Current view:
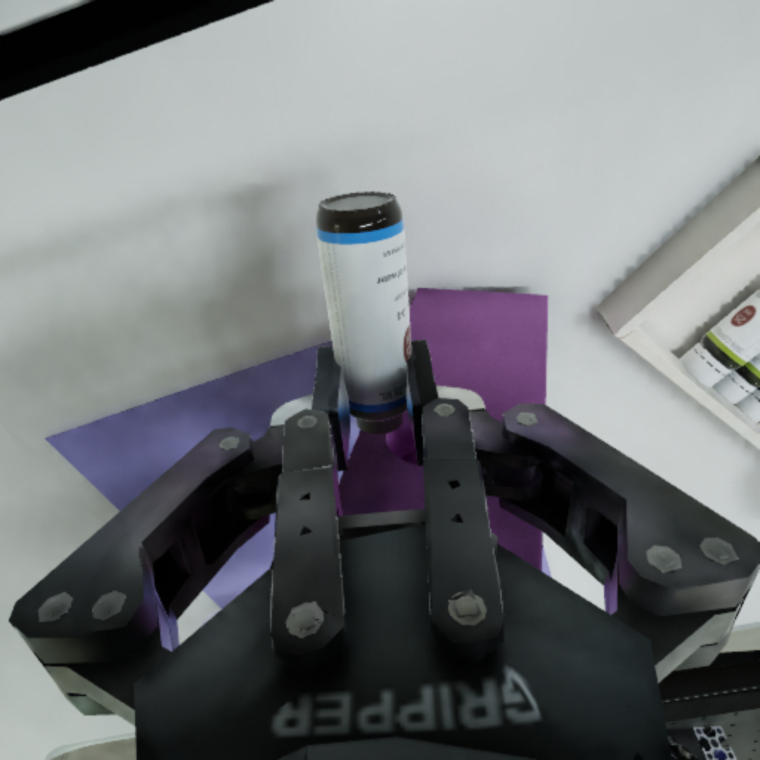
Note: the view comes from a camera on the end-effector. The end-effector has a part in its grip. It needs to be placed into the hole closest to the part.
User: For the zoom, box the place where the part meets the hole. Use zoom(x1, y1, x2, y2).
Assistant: zoom(180, 110, 650, 580)
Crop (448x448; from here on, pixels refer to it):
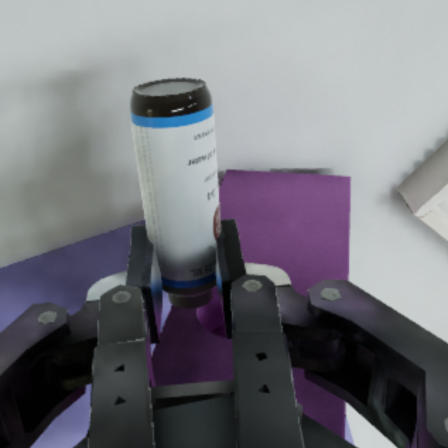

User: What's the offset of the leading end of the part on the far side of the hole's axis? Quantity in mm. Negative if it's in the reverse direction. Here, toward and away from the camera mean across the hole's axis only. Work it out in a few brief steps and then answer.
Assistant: Leading end at [190, 295], hole at [235, 309]
Gap along the axis ≈ 9.0 mm
Pushed straight in, it lands at [192, 313]
Its miss has a component of 1.7 px nearer to the camera
Scale that way ≈ 1.93 px/mm
Offset = 1.7 / 1.93 = 0.9 mm
So: -0.9

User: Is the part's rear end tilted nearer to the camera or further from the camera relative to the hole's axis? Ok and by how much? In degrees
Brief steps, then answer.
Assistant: Leading end at [190, 295]
50 mm back along its center line: [176, 159]
If it were straight, that would be at [178, 167]
The difference has a component of 9.0 px further from the camera
At about 1.59 px/mm, that's 9.0 / 1.59 = 5.7 mm
Its rear end leans asin(5.7 / 50) = 7° that way, so its leading end points nearer to the camera
So: 7° further

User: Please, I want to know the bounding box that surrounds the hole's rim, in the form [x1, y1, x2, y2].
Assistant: [196, 283, 275, 338]

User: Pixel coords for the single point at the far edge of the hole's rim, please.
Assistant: [233, 283]

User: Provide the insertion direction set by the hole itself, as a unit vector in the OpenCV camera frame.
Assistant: [0.07, 0.79, 0.61]

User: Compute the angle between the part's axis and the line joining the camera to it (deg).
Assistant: 55

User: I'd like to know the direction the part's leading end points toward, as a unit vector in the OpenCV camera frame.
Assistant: [0.08, 0.85, 0.52]

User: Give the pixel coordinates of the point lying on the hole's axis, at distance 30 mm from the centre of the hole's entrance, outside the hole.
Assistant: [234, 242]
